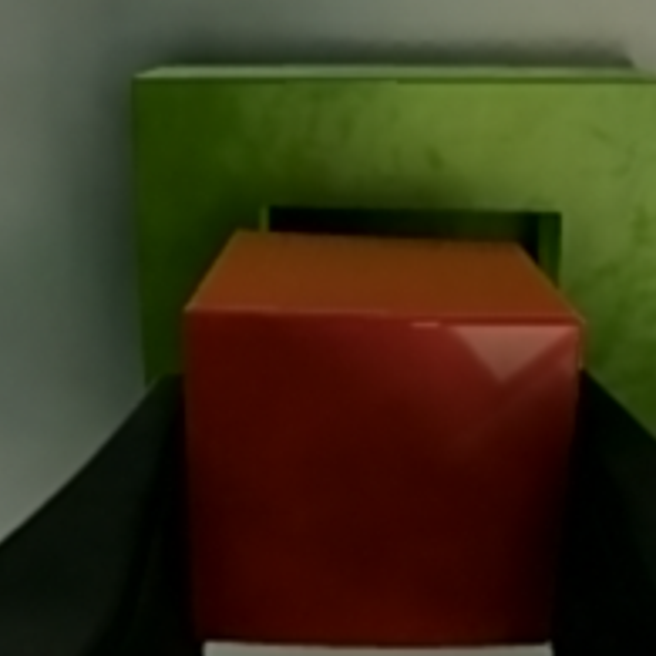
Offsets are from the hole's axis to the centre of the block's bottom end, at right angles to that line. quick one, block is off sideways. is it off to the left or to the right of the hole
to the left
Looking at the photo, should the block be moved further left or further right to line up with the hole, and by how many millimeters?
Further right, 5.8 mm
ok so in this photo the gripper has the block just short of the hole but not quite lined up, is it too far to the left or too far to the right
too far to the left
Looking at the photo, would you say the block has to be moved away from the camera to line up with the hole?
Yes
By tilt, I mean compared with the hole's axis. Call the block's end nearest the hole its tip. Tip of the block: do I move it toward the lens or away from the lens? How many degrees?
Toward the lens, 3°
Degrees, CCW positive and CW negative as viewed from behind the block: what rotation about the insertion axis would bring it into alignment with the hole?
2°
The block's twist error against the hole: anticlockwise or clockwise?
The twist error is clockwise.
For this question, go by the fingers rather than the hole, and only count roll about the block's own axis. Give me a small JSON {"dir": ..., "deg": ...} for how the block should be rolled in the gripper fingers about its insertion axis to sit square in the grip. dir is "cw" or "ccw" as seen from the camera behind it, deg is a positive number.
{"dir": "ccw", "deg": 3}
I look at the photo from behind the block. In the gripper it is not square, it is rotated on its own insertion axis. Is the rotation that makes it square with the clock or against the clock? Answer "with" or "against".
against
